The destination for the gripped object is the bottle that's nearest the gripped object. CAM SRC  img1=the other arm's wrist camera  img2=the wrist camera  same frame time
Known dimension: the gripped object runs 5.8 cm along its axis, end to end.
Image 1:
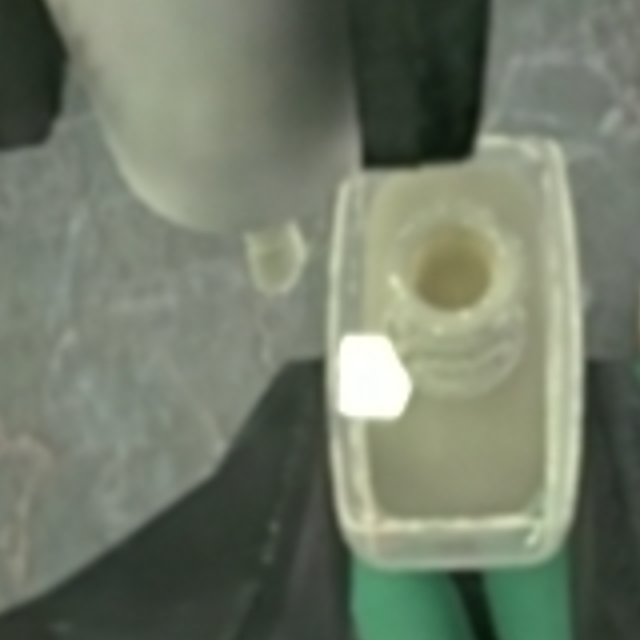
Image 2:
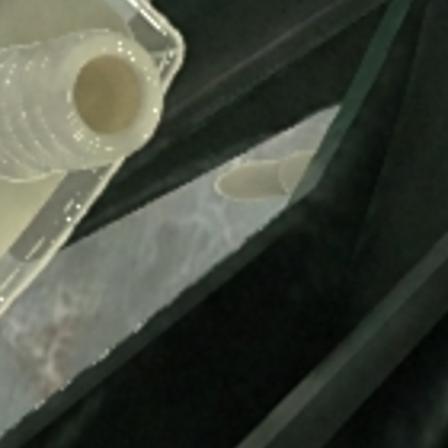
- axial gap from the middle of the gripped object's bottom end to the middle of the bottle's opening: 2 mm
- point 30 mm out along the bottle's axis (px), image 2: (350, 39)
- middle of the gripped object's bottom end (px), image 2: (226, 184)
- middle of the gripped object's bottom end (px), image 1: (282, 278)
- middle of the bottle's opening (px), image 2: (110, 94)
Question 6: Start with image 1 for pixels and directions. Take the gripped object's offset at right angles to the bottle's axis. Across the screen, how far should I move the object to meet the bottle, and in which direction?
13 mm to the right
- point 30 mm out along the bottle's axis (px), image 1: (438, 105)
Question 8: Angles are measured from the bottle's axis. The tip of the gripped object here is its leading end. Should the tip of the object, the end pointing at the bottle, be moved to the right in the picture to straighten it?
Yes
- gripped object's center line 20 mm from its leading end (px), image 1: (252, 165)
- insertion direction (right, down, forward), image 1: [0.03, 0.34, 0.94]
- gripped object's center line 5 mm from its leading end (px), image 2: (260, 180)
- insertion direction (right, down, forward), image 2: [-0.54, 0.07, 0.84]
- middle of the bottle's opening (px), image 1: (452, 267)
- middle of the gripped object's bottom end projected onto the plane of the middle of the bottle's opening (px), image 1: (284, 284)
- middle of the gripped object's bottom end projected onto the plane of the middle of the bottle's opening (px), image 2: (215, 186)
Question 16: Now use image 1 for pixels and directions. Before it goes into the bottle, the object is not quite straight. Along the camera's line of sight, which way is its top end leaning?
Away from the camera
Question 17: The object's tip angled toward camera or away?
toward
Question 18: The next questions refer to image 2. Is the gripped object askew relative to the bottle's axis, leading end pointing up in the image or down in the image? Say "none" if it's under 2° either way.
none
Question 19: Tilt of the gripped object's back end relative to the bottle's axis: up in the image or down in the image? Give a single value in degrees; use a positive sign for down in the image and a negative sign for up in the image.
0
